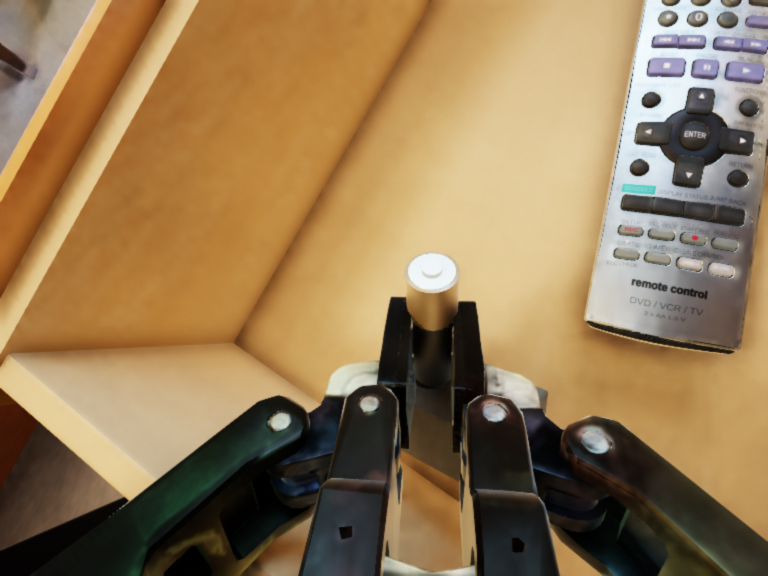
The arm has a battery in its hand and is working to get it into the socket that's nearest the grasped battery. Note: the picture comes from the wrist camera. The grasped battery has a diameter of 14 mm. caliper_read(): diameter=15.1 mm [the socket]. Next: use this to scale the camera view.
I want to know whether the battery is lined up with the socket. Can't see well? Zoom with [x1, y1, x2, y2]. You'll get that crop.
[310, 240, 550, 480]
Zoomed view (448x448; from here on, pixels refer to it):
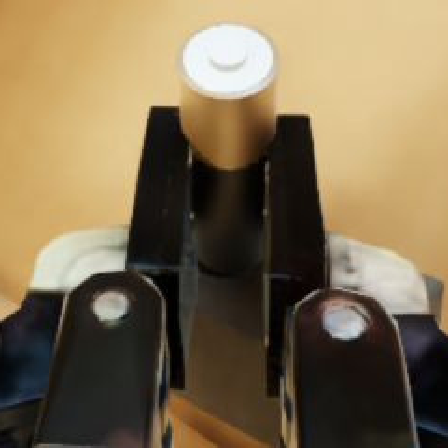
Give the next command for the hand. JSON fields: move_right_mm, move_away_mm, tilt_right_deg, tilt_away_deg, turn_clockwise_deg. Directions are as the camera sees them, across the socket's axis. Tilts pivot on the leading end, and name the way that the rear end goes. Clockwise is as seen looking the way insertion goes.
{"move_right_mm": -0.3, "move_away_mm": 0.3, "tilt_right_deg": 0, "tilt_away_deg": 23, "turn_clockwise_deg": 0}
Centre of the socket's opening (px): (228, 250)
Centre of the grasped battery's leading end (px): (229, 238)
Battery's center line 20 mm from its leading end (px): (229, 174)
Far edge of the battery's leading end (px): (229, 204)
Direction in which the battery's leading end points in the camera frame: [0.08, 0.64, 0.76]
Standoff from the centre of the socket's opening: 3 mm
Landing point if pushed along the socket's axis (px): (230, 251)
